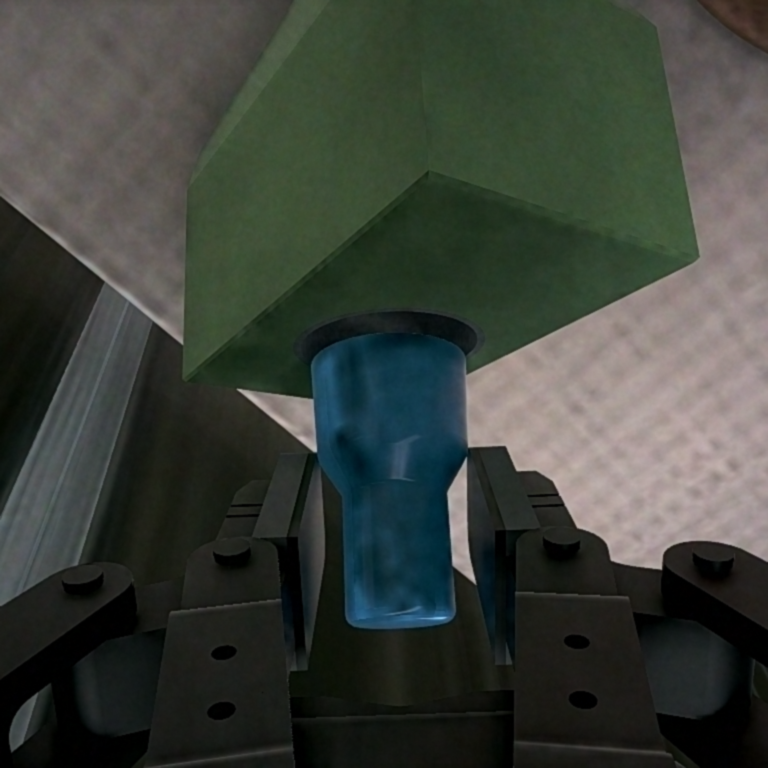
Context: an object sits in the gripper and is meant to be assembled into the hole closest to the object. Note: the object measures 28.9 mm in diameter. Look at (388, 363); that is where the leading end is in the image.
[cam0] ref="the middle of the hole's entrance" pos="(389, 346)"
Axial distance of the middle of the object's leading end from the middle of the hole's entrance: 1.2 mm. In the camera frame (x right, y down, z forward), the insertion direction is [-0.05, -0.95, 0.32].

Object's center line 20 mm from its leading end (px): (393, 466)
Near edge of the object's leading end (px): (386, 331)
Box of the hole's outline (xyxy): [301, 311, 477, 375]
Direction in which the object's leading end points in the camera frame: [-0.04, -0.93, 0.36]
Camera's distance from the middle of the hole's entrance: 15.5 cm
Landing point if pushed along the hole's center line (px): (388, 357)

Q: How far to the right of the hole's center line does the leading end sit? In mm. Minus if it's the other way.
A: -0.3

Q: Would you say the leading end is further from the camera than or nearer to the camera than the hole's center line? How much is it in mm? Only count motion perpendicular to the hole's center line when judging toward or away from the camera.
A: Further, 5.7 mm

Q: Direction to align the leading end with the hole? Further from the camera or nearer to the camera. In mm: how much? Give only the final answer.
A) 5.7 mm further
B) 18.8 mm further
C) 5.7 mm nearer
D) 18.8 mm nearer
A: C

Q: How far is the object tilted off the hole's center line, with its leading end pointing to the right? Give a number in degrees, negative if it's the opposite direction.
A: +0.4

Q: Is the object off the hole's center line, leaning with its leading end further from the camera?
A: Yes

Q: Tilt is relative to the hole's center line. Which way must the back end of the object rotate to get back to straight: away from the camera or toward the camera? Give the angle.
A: Away from the camera, 2.4°

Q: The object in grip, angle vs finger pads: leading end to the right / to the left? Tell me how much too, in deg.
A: Left, 0.7°
